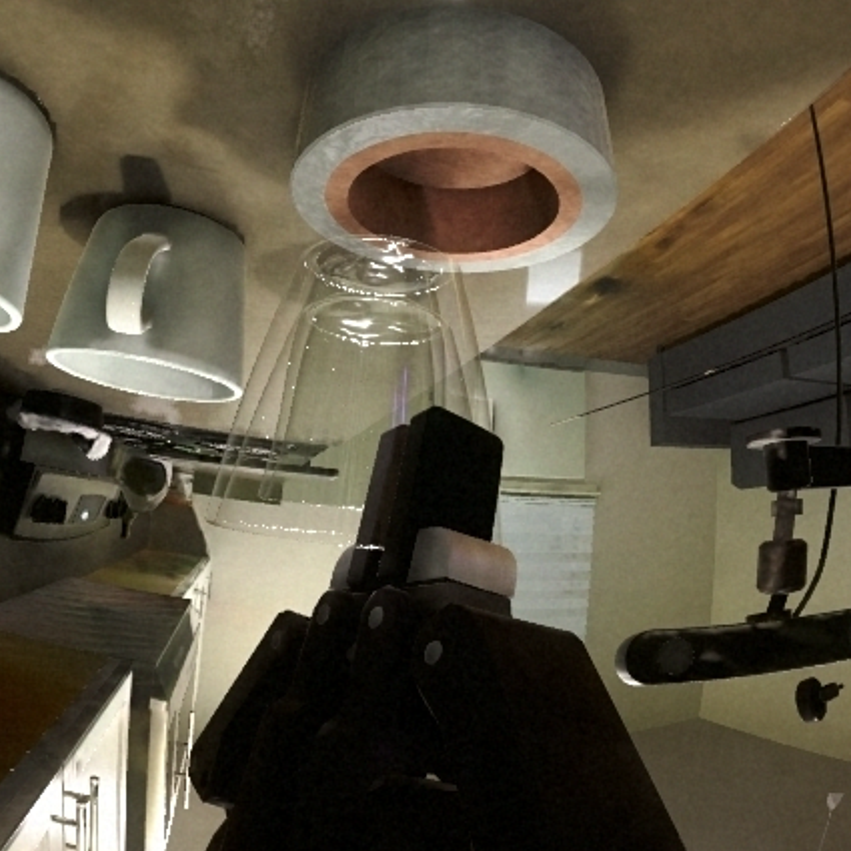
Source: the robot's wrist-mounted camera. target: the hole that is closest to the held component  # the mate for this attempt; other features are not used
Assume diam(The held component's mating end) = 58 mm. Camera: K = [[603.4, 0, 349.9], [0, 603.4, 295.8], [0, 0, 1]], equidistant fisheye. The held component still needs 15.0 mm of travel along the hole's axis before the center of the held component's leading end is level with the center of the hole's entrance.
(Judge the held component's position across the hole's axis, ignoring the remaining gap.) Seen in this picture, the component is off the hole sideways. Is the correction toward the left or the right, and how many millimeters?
Toward the right, 19.9 mm
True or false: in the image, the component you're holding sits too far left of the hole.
True
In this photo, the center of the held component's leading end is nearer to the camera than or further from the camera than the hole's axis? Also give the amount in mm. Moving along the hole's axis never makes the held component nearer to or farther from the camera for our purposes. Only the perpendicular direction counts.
9.9 mm further
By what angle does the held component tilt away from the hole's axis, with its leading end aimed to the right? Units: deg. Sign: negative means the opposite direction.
0
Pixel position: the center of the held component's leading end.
[379, 267]
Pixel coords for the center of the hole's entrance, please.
[453, 208]
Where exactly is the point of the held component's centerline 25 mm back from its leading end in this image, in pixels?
[372, 351]
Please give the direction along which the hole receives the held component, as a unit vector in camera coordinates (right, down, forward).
[0.10, -0.93, 0.35]
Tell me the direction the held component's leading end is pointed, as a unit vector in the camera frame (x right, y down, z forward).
[0.09, -0.93, 0.35]
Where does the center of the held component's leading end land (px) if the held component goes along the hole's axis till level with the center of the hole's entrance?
[383, 221]
